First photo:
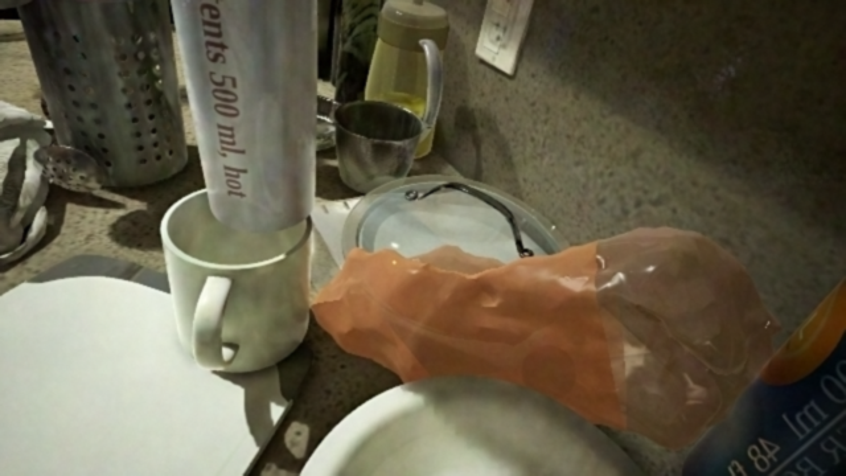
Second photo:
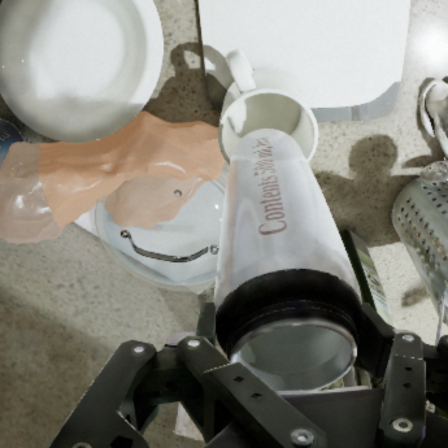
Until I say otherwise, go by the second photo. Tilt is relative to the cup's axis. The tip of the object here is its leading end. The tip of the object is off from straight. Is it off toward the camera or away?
away
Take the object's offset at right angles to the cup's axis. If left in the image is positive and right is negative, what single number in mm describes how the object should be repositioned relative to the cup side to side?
-5 mm
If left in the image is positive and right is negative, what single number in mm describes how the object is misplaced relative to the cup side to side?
+5 mm
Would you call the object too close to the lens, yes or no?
No
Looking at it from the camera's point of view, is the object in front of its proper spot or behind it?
behind
